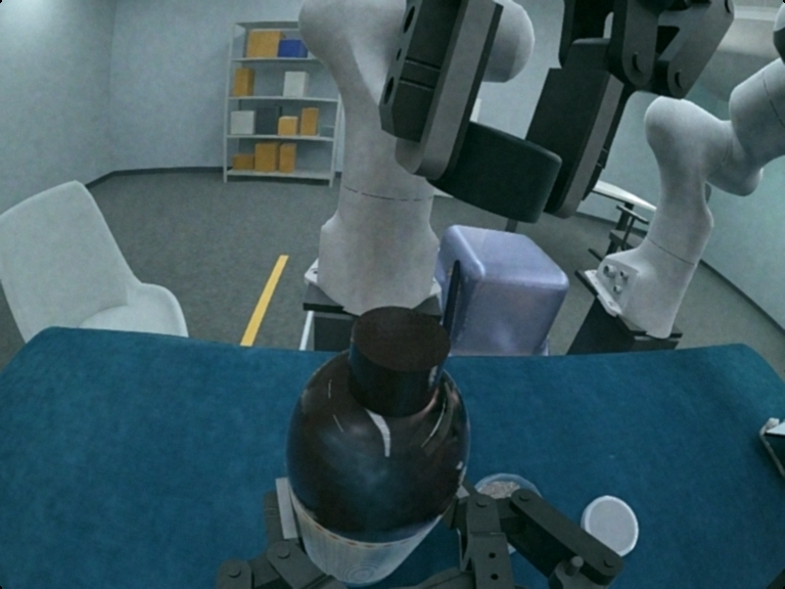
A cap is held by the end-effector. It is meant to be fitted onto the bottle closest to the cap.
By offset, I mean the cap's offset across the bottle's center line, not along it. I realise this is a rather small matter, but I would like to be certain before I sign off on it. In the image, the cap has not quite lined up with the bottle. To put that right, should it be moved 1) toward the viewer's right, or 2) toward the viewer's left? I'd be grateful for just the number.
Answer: 2

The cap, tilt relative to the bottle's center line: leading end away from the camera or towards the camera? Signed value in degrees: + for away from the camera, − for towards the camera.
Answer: -3

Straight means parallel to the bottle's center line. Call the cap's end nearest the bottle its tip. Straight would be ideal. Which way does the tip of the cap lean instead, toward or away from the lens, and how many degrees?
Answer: Toward the lens, 3°

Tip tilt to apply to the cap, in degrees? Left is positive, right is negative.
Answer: -6°

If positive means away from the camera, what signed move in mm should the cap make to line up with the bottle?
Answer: -14.9 mm

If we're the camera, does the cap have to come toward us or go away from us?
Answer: toward us
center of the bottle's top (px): (402, 334)
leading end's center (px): (482, 197)
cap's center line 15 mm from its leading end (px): (503, 137)
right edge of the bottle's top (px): (451, 347)
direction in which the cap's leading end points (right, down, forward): [-0.26, 0.83, 0.50]
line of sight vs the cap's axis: 81°
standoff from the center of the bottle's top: 32.7 mm
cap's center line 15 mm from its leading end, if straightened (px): (497, 135)
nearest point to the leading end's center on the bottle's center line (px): (429, 202)
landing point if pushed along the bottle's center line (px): (451, 312)
